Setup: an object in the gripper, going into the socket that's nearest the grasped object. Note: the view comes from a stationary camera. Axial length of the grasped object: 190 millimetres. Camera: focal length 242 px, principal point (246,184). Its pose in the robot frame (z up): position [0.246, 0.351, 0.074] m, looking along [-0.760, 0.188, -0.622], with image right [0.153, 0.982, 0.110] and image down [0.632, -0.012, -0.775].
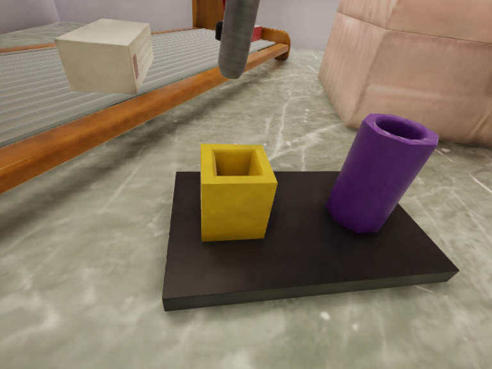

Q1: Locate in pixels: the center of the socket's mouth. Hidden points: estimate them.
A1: (236,161)
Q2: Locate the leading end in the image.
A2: (229,75)
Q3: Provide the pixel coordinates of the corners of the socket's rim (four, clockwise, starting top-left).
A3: (212,149), (254,149), (262,174), (214,175)
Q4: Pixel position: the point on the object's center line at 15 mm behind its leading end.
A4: (240,14)
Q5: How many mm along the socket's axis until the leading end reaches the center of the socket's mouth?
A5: 30.4 mm
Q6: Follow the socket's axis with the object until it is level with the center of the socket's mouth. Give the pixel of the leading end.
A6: (224,162)
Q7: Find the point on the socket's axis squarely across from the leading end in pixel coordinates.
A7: (244,75)
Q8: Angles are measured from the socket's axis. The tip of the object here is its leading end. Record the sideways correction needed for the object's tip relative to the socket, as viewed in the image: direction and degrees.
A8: Right, 6°
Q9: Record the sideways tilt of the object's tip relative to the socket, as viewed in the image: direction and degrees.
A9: Left, 6°
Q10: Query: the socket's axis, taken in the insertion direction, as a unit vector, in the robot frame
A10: [0.00, 0.00, -1.00]
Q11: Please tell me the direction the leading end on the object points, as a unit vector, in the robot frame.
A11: [-0.12, -0.10, -0.99]
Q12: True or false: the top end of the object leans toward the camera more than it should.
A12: True
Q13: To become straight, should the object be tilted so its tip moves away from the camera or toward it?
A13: It should be tilted so its tip moves toward the camera.
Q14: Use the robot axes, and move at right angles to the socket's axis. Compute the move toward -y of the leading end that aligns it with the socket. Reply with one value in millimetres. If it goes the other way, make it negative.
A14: -4.5
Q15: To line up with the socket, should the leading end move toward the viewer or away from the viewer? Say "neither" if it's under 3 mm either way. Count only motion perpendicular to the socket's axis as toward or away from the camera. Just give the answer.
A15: neither
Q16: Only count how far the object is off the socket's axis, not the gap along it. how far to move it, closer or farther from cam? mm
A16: farther, 1.4 mm
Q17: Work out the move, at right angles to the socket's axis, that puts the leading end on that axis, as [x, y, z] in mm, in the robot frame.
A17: [-0.7, 4.5, 0.0]
